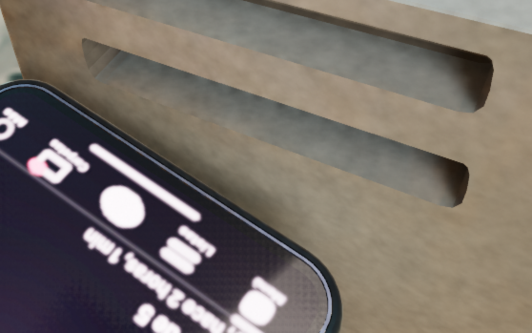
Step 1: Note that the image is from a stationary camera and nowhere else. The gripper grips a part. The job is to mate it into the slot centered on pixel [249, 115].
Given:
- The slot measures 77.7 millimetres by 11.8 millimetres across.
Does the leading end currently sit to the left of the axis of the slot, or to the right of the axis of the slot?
Left
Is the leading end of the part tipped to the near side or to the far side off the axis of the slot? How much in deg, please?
5° to the near side
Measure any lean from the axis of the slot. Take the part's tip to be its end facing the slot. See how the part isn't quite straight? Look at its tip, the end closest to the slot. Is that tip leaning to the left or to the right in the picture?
Right
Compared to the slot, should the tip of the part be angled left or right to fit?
Left.
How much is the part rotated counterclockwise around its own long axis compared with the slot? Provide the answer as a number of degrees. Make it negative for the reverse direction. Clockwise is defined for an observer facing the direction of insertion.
-10
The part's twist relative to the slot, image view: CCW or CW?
CW
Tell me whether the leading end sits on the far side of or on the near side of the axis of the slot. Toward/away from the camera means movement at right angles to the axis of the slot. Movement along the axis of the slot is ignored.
Far side
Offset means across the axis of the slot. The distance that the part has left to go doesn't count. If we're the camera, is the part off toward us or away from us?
away from us
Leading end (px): [173, 173]
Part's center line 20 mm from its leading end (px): [101, 255]
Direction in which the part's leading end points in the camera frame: [0.61, -0.58, 0.54]
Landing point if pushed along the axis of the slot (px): [212, 120]
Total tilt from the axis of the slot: 7°
